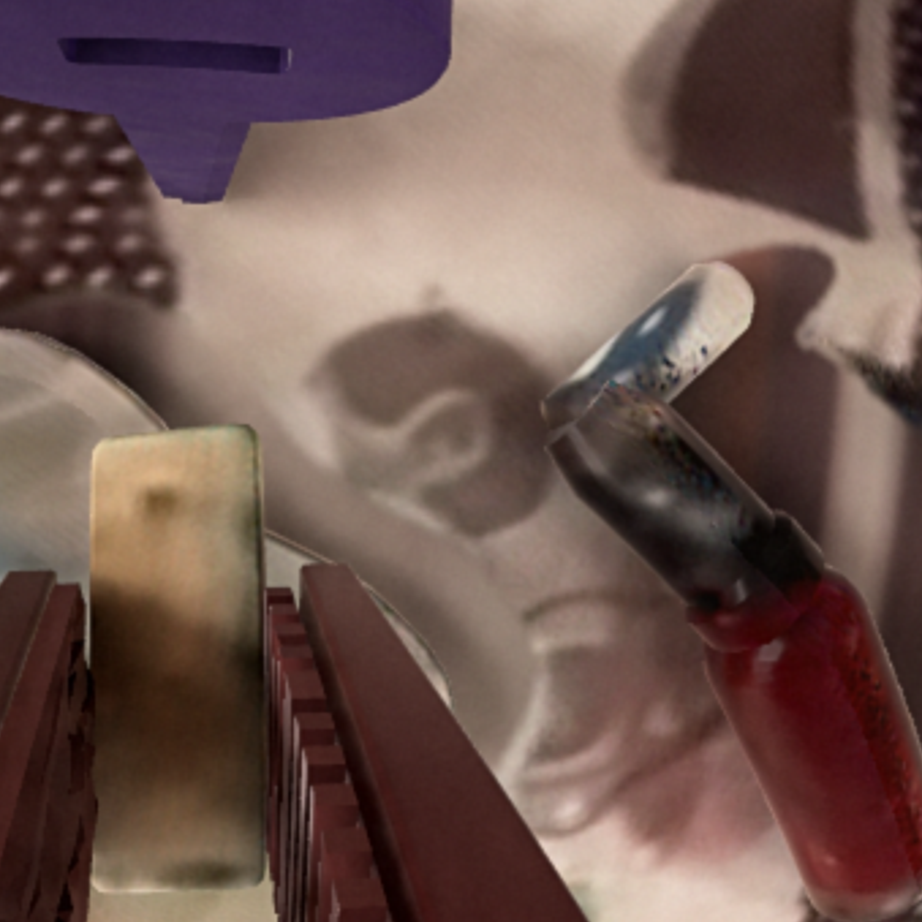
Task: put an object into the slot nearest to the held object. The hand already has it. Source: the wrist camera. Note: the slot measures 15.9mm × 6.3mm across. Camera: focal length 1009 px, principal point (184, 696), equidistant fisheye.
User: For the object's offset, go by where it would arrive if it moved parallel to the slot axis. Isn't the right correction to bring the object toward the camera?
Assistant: Yes
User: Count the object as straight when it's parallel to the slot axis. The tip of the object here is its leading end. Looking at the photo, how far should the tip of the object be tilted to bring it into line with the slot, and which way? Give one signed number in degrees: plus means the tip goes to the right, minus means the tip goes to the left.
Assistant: 5°
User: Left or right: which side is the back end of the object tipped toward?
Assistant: Right
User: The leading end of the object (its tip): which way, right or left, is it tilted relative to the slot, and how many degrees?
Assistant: Left, 5°
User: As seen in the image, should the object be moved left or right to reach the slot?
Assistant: Left
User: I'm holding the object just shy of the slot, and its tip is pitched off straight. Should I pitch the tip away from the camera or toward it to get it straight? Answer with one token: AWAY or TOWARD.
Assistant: TOWARD
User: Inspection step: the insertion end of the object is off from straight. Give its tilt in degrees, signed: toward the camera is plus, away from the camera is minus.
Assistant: -7°
